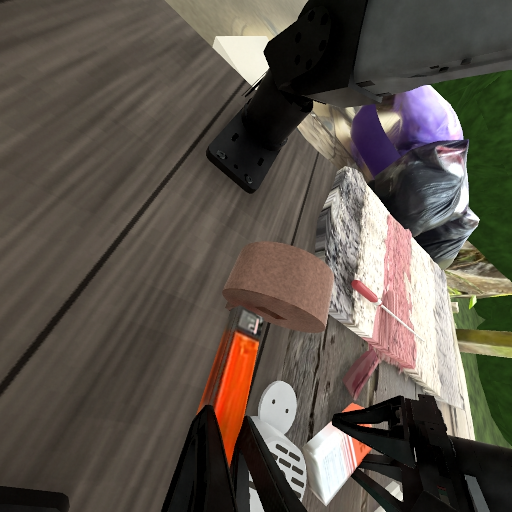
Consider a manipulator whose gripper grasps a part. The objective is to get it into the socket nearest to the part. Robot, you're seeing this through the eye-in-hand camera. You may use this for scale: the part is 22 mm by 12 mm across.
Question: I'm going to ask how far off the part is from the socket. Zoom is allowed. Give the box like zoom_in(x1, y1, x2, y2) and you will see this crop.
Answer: zoom_in(150, 290, 320, 460)
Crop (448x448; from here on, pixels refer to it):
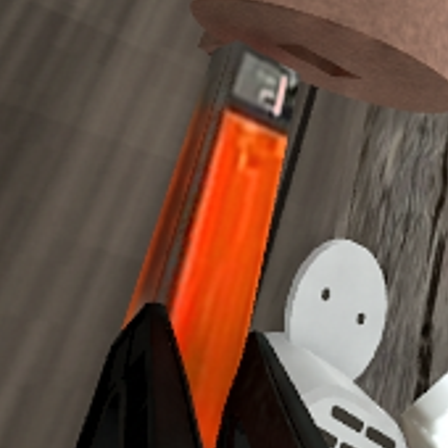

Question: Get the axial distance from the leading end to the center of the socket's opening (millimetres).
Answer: 5 mm

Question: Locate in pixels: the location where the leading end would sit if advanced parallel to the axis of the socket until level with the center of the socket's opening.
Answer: [263, 44]

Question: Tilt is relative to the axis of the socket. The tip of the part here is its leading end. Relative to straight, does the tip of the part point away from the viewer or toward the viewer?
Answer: away

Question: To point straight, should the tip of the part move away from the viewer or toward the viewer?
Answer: toward

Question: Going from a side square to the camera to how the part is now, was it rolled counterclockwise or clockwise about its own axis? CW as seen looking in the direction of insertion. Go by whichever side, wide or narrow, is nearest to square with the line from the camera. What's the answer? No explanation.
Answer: Clockwise

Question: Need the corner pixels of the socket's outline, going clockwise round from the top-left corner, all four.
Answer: [271, 43], [297, 43], [362, 79], [333, 76]

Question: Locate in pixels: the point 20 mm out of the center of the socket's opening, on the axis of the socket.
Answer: [292, 137]

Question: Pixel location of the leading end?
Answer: [257, 61]

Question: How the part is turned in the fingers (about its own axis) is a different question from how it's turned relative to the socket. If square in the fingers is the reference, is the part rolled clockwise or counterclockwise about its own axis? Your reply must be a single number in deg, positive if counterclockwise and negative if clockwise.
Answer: 0

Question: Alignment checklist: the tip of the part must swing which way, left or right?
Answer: right

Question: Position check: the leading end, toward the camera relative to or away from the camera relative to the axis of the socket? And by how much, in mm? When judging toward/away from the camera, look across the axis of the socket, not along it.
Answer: Hard to tell from this view: probably between 0 mm and 14 mm away. A closer look or another angle would help.

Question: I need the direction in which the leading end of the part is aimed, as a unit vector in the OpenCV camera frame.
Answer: [0.22, -0.75, 0.63]

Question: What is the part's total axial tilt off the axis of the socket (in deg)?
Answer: 13 degrees

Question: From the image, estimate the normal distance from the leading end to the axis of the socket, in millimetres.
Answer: 16 mm
